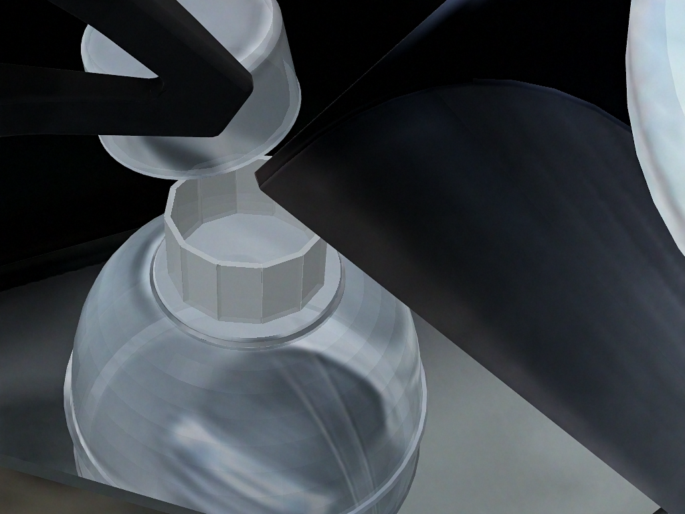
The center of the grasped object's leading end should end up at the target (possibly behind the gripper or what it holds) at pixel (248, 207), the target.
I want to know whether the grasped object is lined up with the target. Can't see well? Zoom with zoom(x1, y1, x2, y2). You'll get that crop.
zoom(0, 0, 410, 410)
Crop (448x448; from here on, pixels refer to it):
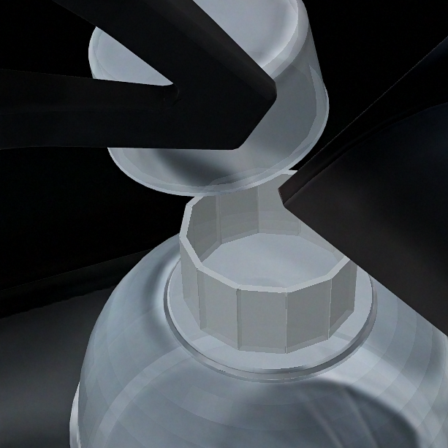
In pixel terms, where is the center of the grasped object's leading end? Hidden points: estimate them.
[217, 114]
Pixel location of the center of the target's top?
[271, 227]
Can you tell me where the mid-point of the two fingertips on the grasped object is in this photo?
[261, 37]
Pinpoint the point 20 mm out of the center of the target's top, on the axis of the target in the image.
[271, 149]
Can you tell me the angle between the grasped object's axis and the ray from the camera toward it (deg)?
50 deg
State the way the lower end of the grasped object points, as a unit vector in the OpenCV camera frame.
[0.09, 0.65, 0.76]
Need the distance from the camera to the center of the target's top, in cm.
24.7 cm
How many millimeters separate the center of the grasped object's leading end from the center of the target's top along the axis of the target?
23.7 mm
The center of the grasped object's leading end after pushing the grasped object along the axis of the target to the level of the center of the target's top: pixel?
[221, 207]
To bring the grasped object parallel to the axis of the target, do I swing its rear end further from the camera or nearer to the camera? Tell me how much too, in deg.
Further, 3 deg
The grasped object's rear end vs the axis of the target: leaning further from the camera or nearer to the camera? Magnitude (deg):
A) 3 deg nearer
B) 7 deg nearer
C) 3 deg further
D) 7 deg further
A
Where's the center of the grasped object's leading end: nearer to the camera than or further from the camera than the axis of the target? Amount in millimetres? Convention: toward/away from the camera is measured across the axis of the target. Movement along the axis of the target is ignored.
Further, 6.0 mm
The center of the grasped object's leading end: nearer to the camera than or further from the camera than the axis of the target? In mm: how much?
Further, 6.0 mm
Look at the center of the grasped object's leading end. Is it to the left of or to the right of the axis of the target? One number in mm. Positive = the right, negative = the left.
-9.9
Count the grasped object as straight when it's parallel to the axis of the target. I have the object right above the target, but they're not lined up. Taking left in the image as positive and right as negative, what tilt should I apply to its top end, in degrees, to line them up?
-9°
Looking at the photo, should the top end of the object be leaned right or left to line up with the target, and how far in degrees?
Right, 9°
